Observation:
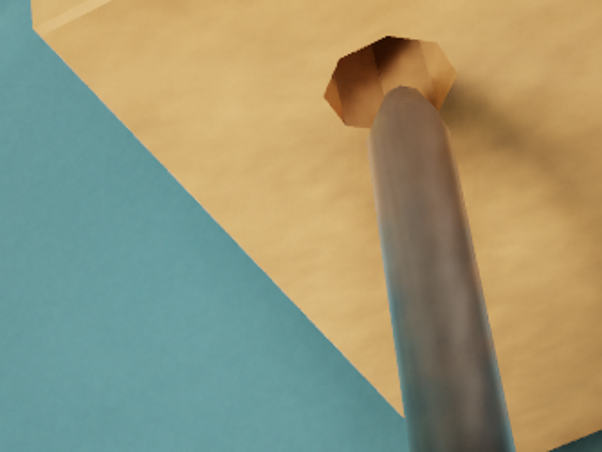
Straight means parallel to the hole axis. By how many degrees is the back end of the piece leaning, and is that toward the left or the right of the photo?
3°, toward the left.
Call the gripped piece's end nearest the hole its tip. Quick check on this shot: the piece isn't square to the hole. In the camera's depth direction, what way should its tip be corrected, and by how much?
Toward the camera, 11°
